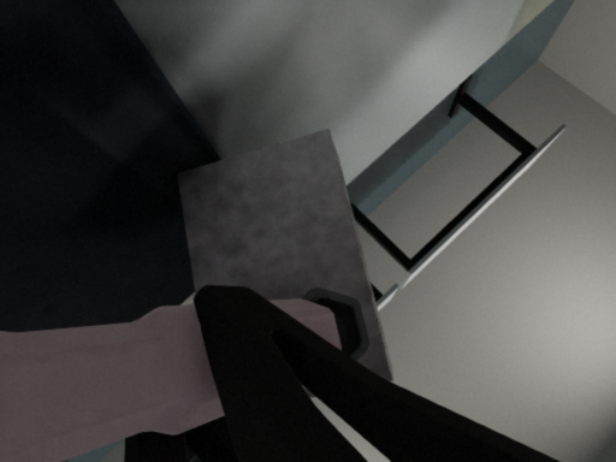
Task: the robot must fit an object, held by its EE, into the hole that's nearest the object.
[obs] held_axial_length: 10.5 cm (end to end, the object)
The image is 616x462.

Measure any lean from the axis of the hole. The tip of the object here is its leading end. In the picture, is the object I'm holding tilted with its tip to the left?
No

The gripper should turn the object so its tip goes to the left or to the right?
So the tip goes to the left.

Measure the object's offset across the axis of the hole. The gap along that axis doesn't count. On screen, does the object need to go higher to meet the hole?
Yes

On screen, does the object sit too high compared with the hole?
No

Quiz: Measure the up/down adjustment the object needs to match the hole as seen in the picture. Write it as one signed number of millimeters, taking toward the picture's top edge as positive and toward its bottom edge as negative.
+0.6 mm

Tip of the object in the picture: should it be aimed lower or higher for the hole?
lower

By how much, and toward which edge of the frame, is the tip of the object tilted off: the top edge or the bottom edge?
4.0° toward the top edge
